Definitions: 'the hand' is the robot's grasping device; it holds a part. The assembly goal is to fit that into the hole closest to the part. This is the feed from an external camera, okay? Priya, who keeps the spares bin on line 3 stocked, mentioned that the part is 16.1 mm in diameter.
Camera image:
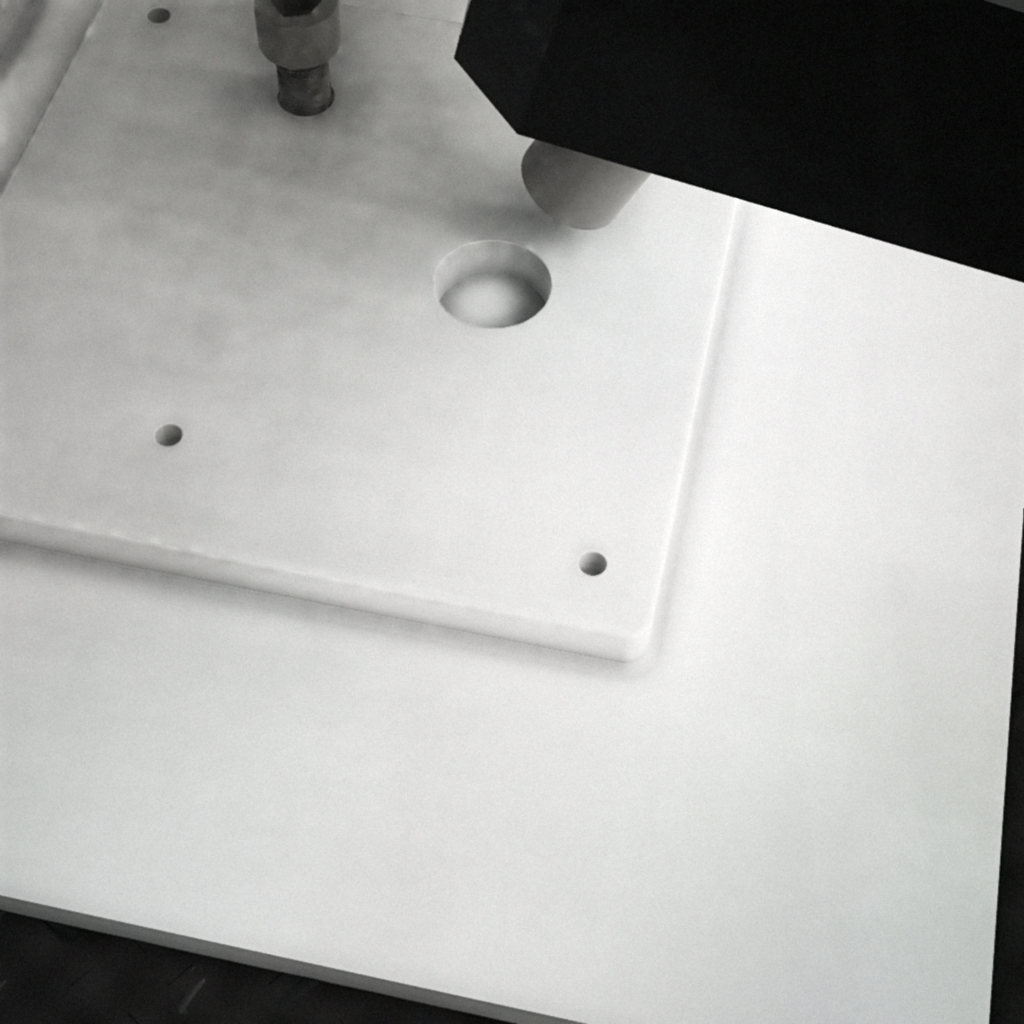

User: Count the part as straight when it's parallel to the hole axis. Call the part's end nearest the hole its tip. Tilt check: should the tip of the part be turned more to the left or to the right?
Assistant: right
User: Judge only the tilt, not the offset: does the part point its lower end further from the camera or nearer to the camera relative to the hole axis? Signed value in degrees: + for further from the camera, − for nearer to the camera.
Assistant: 4
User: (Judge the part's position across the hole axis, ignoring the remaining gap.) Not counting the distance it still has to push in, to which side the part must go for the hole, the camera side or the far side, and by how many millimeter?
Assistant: To the camera side, 9.4 mm.
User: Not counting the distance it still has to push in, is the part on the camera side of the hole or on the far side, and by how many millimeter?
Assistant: On the far side, 9.4 mm.
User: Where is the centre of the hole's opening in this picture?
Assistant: [492, 282]
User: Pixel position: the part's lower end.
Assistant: [569, 186]
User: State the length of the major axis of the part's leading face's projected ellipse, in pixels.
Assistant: 111 px
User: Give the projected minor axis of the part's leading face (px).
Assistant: 75 px
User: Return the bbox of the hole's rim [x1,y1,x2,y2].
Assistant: [433, 239, 551, 327]
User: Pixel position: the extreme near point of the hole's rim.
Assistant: [490, 327]
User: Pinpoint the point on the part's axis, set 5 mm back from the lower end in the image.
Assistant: [585, 165]
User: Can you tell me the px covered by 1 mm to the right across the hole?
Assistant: 6.8
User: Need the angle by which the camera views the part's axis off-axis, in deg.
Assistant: 48°
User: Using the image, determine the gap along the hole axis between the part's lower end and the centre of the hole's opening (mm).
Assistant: 10.9 mm
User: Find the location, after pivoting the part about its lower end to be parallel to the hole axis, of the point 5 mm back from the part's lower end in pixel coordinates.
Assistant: [570, 160]
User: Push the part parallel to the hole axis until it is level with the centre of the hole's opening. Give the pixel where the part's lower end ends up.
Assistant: [566, 238]
